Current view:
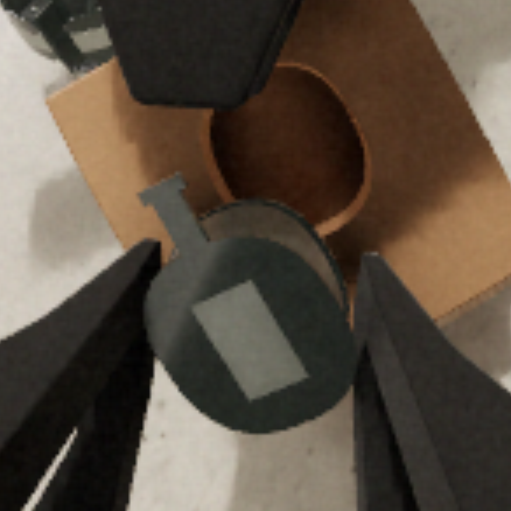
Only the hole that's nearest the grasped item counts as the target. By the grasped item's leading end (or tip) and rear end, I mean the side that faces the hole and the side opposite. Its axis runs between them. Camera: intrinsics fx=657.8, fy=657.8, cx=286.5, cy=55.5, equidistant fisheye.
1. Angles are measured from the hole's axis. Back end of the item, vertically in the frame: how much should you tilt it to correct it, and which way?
7°, up

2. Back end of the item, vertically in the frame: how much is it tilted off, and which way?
7°, down

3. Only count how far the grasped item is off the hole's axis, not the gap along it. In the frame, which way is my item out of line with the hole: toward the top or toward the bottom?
bottom

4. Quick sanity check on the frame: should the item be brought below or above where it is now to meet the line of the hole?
Above

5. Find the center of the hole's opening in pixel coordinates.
(286, 154)

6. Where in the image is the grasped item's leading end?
(259, 289)

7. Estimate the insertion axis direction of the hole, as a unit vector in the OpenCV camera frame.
[0.02, 0.07, 1.00]

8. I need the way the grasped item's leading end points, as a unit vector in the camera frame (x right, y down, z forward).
[0.03, -0.06, 1.00]

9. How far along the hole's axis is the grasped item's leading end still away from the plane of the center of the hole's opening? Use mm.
Can't tell exactly when looking along the axis: about 3 to 17 mm. A look from the side would settle it.

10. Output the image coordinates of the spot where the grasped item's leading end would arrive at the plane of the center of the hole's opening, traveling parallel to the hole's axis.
(263, 274)
